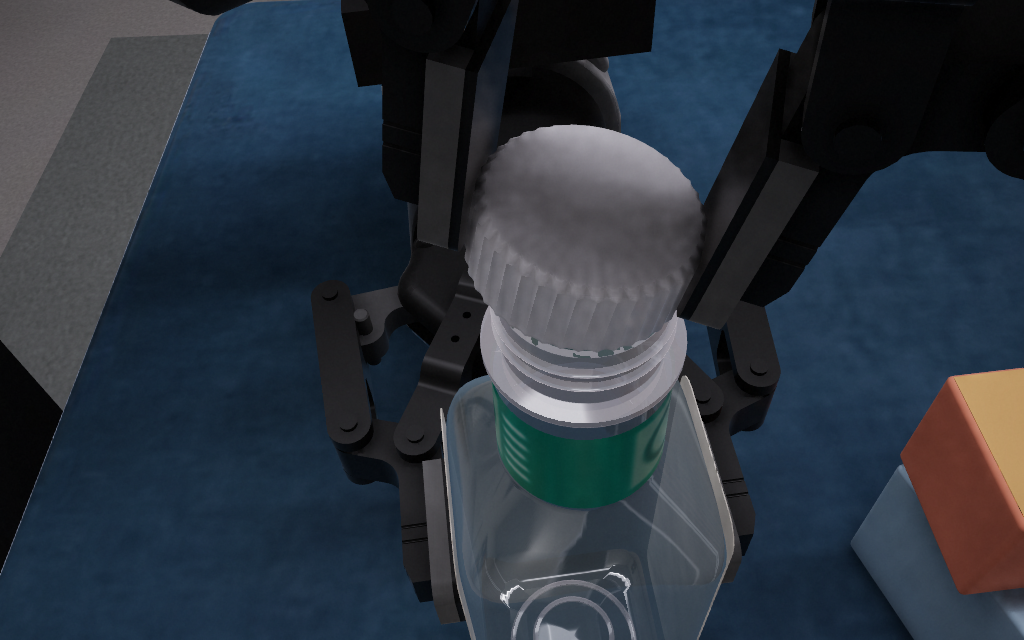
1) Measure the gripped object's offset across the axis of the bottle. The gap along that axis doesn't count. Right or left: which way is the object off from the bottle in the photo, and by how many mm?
Left, 1.5 mm

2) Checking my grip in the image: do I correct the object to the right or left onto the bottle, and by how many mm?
Right, 1.5 mm

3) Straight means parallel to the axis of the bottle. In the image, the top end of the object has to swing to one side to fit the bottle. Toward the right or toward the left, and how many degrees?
Toward the left, 11.5°
